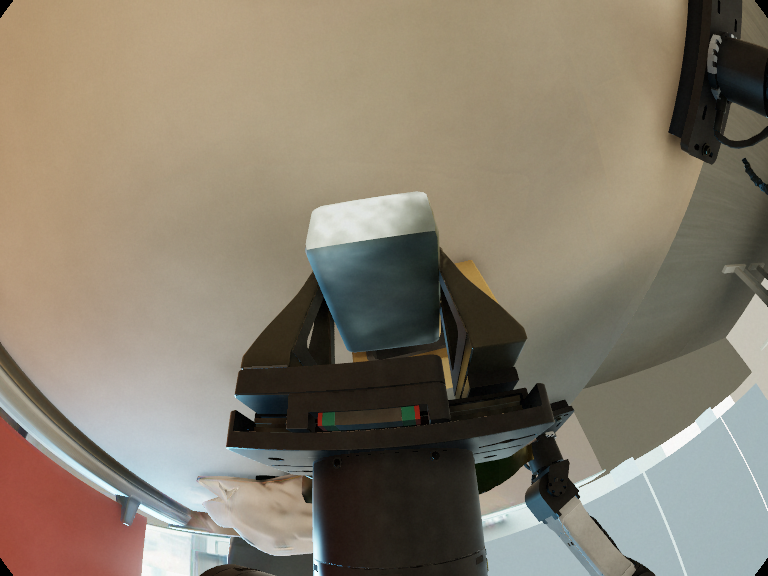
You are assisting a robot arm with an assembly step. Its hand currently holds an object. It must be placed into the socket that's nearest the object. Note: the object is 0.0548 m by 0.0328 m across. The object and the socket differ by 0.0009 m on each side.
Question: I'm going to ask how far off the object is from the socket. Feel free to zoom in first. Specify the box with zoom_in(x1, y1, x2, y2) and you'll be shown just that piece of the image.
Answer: zoom_in(170, 170, 510, 510)
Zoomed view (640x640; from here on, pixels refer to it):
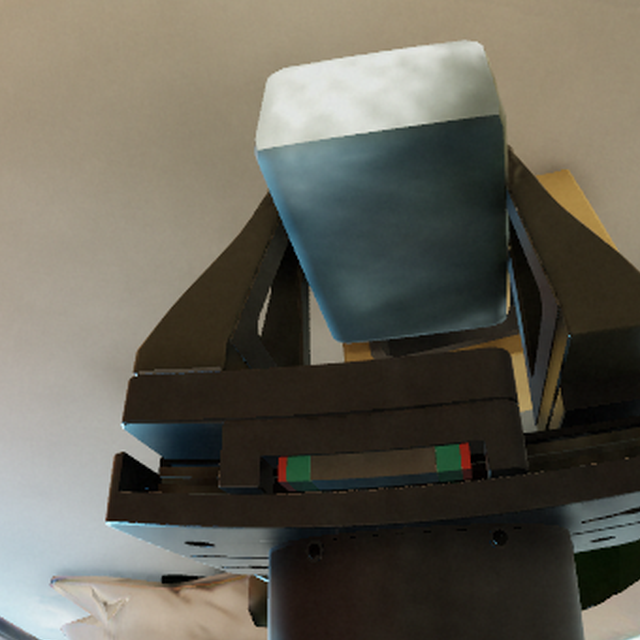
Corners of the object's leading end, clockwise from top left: (337, 270), (492, 249), (506, 326), (336, 347)
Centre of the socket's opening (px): (456, 303)
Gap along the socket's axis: 1.73 cm
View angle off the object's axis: 35°

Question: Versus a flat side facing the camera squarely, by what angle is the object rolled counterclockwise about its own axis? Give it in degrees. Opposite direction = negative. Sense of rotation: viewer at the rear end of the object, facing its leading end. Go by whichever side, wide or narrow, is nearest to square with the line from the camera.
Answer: -6

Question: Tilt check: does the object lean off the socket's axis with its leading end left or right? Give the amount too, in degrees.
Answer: Left, 1°
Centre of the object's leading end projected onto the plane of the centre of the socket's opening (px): (425, 330)

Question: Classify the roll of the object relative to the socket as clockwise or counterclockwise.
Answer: Clockwise

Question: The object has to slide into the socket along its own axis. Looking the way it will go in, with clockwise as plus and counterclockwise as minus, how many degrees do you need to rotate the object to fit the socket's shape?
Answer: -7°
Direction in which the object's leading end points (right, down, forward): [0.14, 0.66, 0.74]
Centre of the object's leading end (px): (417, 297)
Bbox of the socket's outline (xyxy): [371, 252, 549, 360]

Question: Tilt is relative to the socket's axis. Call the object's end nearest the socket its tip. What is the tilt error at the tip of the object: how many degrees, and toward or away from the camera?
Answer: 8° away from the camera

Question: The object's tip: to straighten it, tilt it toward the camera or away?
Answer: Toward, by 8°.

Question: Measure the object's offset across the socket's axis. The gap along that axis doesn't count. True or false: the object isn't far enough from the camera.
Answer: True
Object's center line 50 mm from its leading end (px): (394, 185)
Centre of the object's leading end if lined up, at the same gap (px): (450, 269)
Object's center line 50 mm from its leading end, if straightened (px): (388, 170)
